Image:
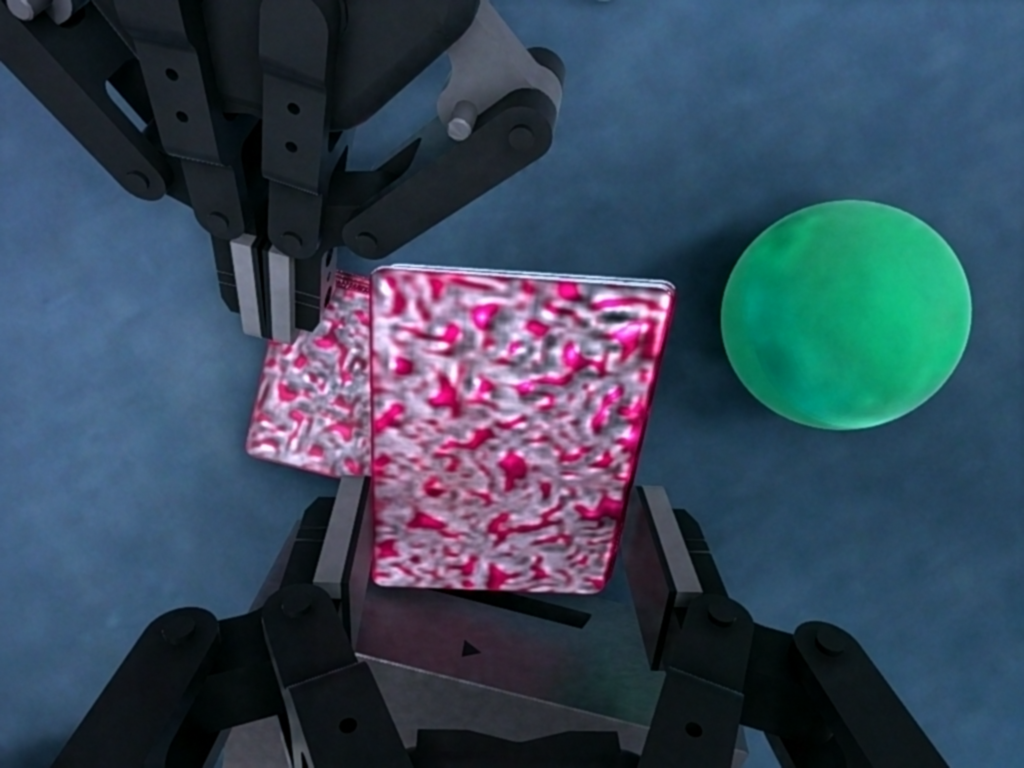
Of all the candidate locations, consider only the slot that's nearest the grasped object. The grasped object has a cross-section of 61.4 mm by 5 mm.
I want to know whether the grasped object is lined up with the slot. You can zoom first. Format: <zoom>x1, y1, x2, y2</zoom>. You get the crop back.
<zoom>250, 240, 760, 750</zoom>
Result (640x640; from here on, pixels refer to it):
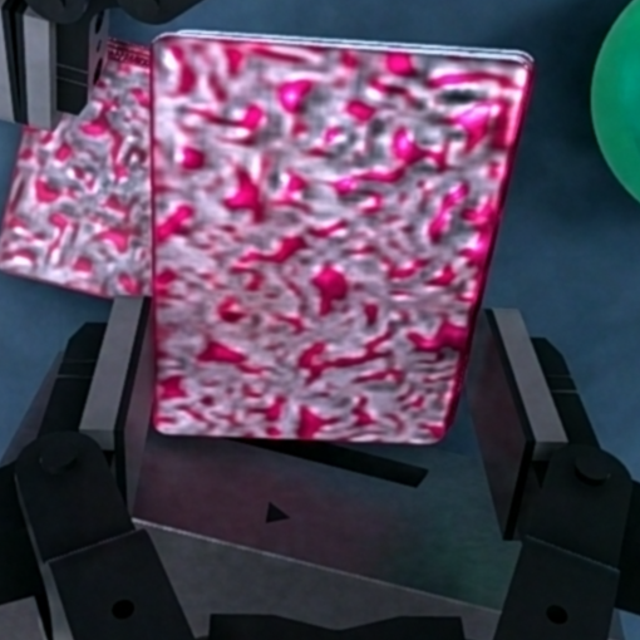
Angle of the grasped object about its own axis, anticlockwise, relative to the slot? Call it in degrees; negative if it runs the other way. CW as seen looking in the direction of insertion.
7.5
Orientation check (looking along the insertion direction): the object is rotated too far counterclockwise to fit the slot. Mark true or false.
True
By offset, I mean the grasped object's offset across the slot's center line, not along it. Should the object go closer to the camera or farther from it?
Farther
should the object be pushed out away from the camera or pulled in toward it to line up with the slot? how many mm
pushed out away from the camera, 1.7 mm
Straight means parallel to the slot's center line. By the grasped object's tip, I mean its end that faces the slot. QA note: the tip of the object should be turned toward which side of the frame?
Left
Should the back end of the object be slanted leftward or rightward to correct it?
It should be slanted rightward.
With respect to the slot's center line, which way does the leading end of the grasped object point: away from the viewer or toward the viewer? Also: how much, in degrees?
away, 6.3 degrees
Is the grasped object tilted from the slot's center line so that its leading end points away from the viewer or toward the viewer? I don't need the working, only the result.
away
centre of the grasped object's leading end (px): [306, 435]
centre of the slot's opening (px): [286, 443]
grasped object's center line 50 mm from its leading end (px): [327, 242]
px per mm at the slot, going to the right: 4.7
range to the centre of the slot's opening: 20.3 cm
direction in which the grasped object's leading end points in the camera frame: [-0.09, 0.83, 0.55]
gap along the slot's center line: 0.0056 m
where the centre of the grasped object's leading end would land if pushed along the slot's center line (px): [299, 454]
